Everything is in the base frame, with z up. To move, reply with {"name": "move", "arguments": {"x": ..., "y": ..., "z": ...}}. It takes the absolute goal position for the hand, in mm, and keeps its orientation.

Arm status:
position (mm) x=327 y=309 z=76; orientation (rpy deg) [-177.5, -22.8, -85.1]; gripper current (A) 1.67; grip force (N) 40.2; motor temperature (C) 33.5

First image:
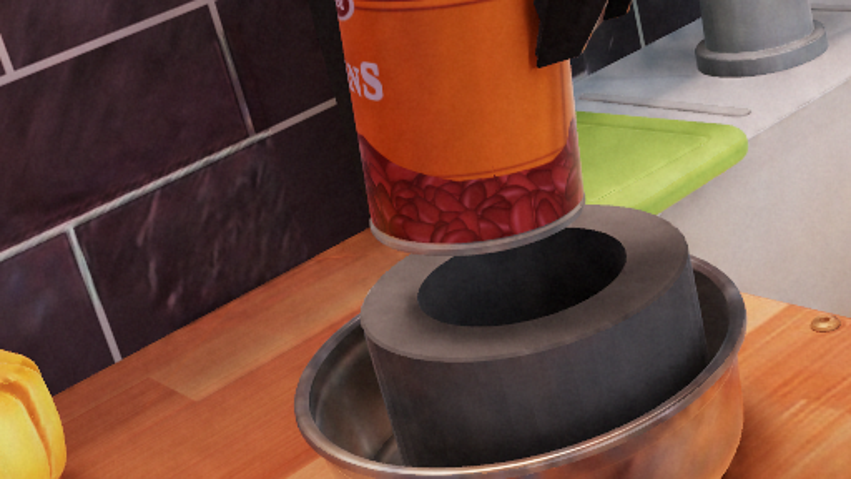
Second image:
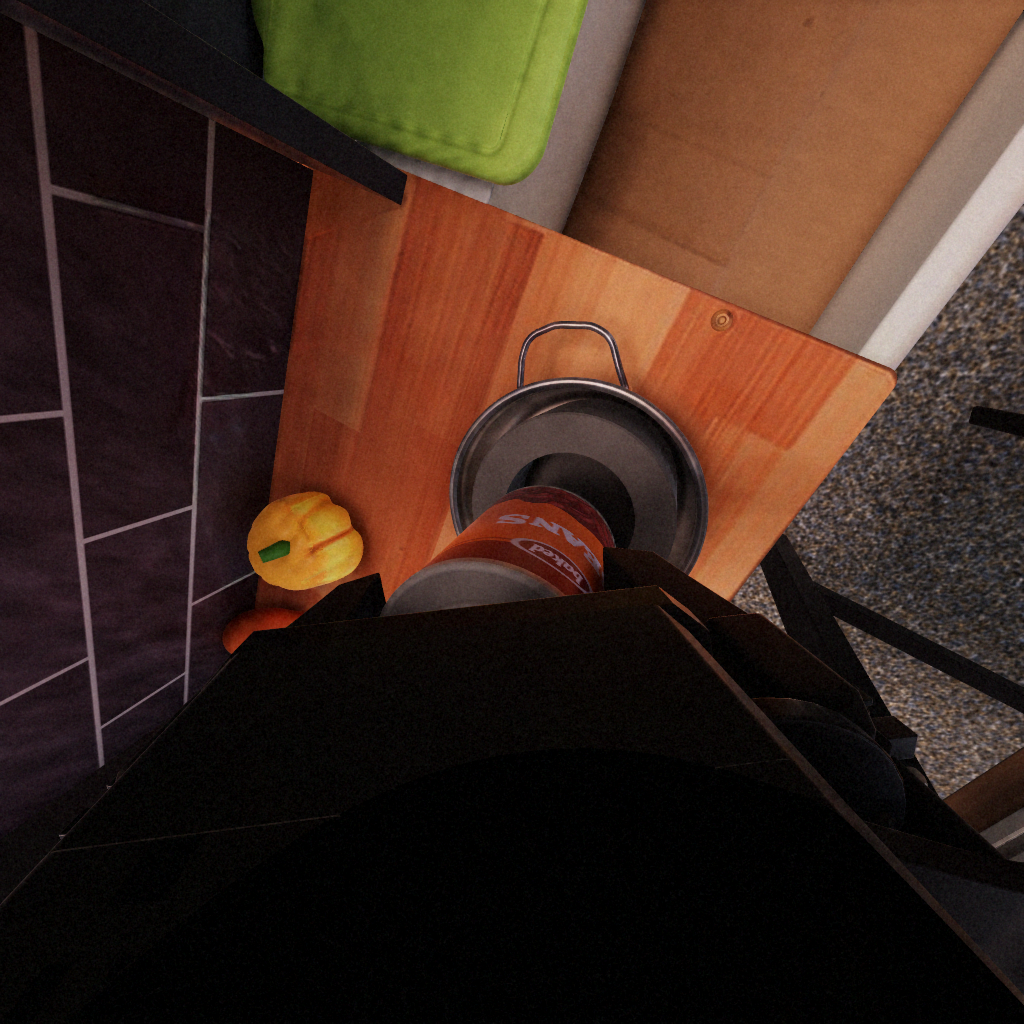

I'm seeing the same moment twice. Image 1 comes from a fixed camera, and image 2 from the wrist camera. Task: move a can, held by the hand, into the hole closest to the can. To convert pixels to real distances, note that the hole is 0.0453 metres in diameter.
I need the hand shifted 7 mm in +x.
{"name": "move", "arguments": {"x": 334, "y": 309, "z": 76}}
